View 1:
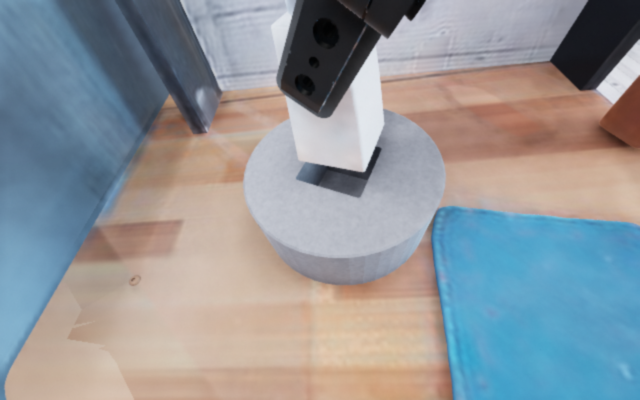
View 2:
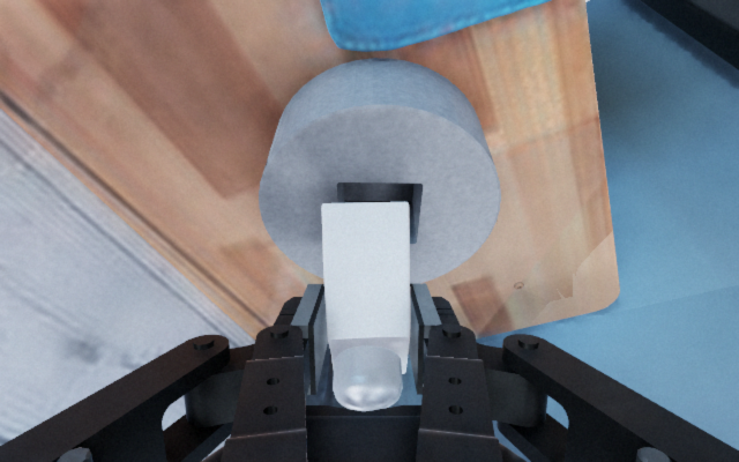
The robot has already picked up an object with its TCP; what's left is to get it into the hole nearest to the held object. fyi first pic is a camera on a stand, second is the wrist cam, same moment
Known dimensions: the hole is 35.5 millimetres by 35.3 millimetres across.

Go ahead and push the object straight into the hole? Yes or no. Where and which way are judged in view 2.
No. Swing the object's tail end 4° nearer to the camera, pivoting on its leading end. Move the object 5 mm to the right. Then slide it straight in.
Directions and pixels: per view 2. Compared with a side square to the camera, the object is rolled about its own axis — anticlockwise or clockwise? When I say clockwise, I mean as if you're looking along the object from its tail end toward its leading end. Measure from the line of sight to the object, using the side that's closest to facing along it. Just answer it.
Anticlockwise
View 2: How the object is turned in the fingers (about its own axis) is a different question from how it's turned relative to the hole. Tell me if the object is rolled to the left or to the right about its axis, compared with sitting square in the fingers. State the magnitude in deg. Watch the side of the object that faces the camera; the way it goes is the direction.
Left, 1°
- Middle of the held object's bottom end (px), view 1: (342, 142)
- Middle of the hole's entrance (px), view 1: (339, 163)
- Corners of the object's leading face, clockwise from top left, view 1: (323, 117), (384, 124), (365, 173), (297, 161)
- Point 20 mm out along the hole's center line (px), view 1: (337, 133)
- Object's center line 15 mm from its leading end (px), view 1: (338, 117)
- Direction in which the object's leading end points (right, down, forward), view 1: [0.18, 0.57, 0.80]
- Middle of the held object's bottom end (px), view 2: (366, 230)
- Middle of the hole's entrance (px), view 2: (379, 215)
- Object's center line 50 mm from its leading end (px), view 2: (366, 339)
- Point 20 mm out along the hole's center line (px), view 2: (379, 248)
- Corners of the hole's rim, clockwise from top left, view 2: (336, 182), (423, 183), (416, 243), (340, 243)
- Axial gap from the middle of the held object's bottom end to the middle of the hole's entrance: 10 mm
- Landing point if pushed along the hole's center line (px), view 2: (366, 215)
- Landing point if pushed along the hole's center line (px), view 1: (342, 156)
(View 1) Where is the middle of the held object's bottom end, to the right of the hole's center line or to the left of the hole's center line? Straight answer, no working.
Right
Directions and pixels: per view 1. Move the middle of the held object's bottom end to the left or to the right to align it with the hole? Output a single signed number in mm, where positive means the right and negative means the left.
-2
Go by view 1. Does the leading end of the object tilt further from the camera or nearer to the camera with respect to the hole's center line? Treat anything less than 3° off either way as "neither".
neither
